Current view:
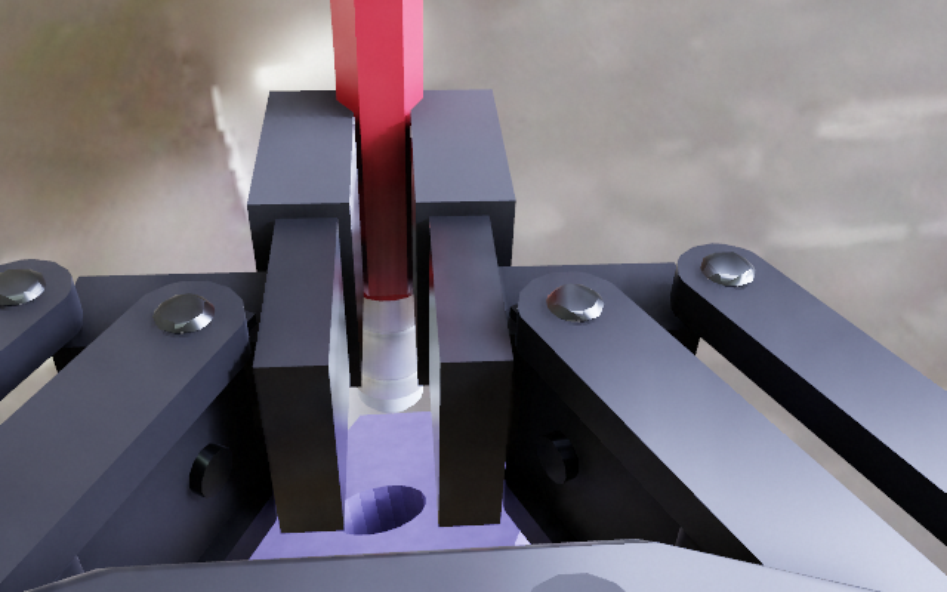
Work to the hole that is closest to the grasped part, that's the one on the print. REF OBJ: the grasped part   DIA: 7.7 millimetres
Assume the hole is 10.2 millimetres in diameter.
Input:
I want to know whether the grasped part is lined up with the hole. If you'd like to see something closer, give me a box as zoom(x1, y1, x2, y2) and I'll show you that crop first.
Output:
zoom(130, 52, 670, 592)
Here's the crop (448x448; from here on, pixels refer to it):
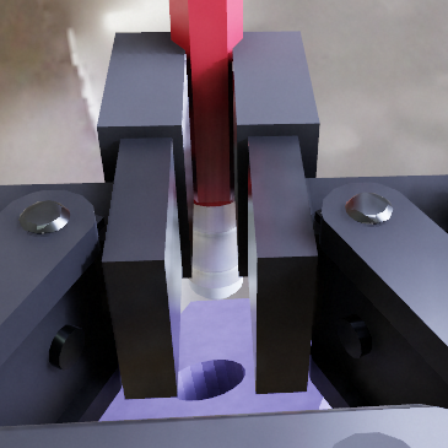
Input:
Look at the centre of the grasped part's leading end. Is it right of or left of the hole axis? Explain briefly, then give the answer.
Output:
Leading end at [216, 284], hole at [206, 379]
Gap along the axis ≈ 12.4 mm
Pushed straight in, it lands at [233, 373]
Its miss has a component of 28.5 px right
Scale that way ≈ 7.81 px/mm
Offset = 28.5 / 7.81 = 3.6 mm
=> right
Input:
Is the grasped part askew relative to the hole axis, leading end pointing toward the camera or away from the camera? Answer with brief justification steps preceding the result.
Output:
If it were straight, the grasped part would be seen about 69° from end-on
It's seen about 46° from end-on
Its rear end leans 69 - 46 = 23° toward the camera, so its leading end points away from the camera
=> away
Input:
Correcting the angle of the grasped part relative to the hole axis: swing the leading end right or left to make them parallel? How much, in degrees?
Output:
right, 6°
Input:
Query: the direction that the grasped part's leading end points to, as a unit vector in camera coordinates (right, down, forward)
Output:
[-0.03, 0.79, 0.61]
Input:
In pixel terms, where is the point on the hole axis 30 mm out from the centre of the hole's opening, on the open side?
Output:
[158, 154]
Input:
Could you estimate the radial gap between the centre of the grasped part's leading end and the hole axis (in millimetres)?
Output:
3.6 mm
